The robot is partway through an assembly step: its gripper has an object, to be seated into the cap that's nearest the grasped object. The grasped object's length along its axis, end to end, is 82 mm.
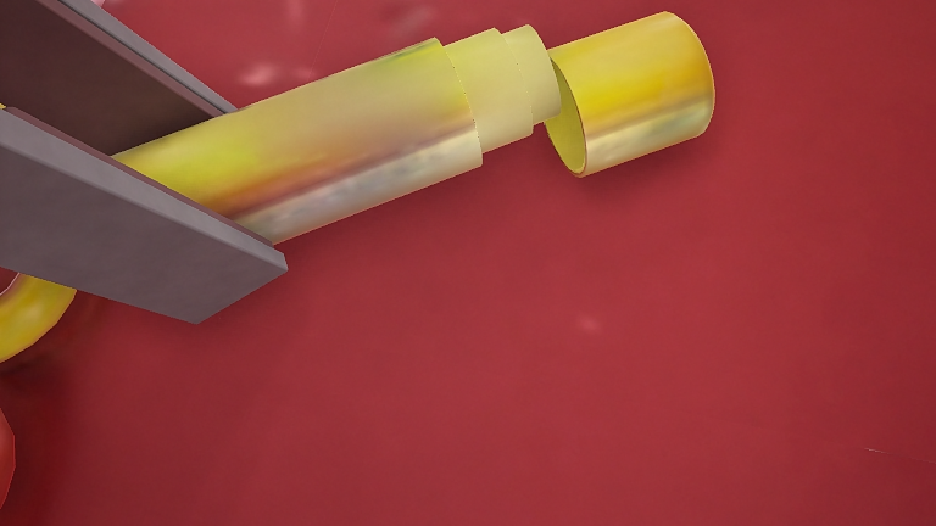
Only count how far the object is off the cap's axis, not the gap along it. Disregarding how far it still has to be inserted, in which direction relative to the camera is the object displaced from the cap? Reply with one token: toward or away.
toward
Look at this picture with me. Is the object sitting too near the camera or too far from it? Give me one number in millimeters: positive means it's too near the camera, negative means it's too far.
+2 mm
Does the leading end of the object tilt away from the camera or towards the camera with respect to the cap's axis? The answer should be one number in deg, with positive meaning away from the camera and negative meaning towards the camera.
-3
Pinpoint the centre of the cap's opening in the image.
(560, 115)
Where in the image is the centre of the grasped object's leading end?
(542, 70)
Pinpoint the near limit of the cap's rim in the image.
(577, 111)
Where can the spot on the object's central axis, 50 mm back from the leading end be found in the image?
(280, 168)
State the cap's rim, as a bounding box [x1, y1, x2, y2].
[537, 60, 584, 170]
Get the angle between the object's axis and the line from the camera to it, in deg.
77°
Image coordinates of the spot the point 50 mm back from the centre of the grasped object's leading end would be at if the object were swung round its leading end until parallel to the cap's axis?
(276, 159)
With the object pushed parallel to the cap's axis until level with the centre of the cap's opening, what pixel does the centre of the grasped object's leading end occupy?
(548, 68)
